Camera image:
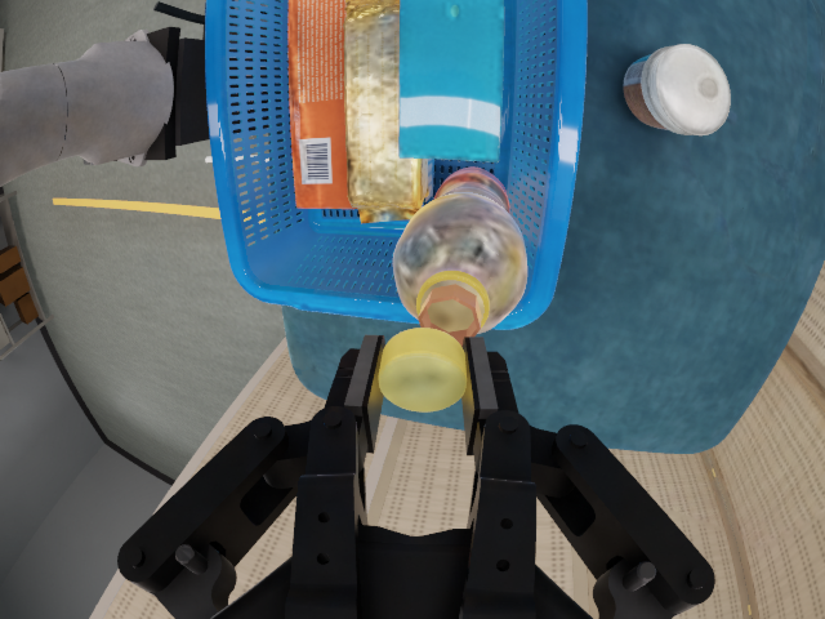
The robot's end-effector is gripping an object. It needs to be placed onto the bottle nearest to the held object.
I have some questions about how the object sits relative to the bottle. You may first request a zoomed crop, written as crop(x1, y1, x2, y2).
crop(370, 270, 560, 460)
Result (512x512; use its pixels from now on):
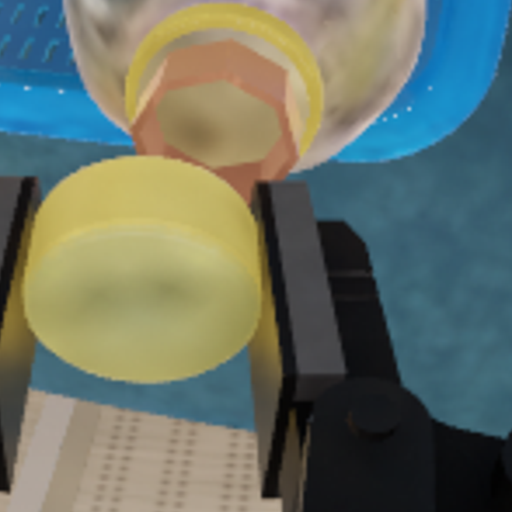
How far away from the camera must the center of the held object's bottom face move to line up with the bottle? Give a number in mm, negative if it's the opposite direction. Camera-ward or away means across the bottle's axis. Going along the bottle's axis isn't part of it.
-6.7
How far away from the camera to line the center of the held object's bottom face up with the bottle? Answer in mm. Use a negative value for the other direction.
-6.7
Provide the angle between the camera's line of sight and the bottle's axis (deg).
33 deg
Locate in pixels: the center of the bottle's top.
(214, 145)
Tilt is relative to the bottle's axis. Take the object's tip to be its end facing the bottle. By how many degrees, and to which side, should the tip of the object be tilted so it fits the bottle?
8° to the right
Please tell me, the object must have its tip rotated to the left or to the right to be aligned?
To the right.
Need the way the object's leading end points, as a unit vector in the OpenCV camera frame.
[0.07, -0.59, 0.80]
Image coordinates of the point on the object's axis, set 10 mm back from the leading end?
(142, 292)
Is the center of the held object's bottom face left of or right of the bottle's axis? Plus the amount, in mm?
Left, 6.0 mm
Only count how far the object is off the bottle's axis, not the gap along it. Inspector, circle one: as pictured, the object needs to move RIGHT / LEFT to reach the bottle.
Right
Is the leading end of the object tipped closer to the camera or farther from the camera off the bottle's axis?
Closer
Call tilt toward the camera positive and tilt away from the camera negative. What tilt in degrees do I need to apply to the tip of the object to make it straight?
-4°
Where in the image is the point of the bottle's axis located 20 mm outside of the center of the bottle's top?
(196, 231)
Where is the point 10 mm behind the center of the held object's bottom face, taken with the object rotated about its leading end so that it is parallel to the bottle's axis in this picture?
(131, 286)
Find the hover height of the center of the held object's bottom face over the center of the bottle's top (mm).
15.2 mm
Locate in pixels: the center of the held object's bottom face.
(145, 237)
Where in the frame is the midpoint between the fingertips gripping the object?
(144, 262)
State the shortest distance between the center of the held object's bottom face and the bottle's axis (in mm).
9.0 mm
